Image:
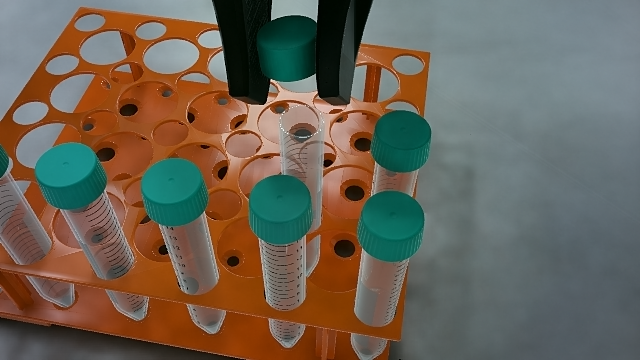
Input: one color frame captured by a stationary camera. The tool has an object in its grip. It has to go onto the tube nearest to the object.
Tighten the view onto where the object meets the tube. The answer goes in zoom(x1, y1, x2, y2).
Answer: zoom(230, 0, 390, 160)
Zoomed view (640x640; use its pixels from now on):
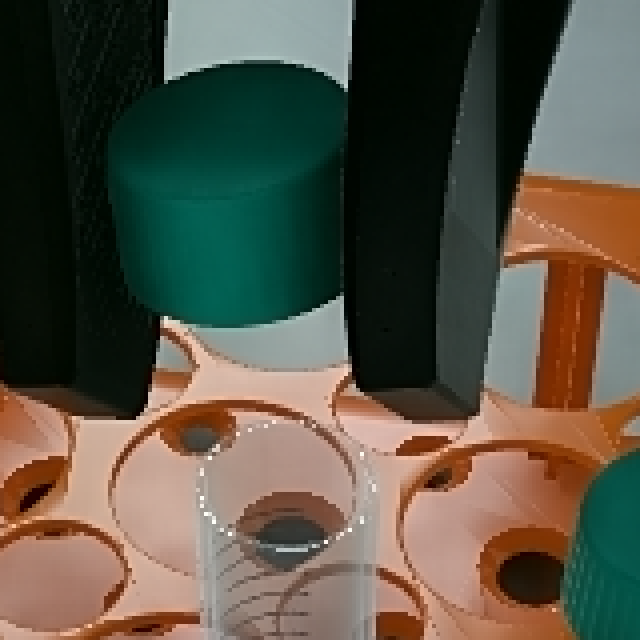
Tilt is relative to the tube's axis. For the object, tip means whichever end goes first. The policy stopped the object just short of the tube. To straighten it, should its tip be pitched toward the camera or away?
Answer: Its tip should be pitched away from the camera.
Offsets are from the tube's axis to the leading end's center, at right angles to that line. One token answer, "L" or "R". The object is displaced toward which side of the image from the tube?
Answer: L
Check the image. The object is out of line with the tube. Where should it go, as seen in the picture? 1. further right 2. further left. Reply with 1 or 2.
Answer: 1
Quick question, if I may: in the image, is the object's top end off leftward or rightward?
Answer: It is off 9° leftward.
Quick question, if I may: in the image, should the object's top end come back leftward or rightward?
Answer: It should come back 9° rightward.
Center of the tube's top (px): (287, 484)
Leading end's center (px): (254, 247)
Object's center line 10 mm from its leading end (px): (232, 140)
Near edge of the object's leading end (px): (252, 328)
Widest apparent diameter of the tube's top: 186 px
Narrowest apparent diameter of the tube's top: 135 px
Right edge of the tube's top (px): (380, 483)
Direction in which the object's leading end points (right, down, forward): [0.14, 0.69, 0.71]
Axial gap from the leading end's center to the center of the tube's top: 26.9 mm
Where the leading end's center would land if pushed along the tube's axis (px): (259, 480)
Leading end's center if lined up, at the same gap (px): (285, 252)
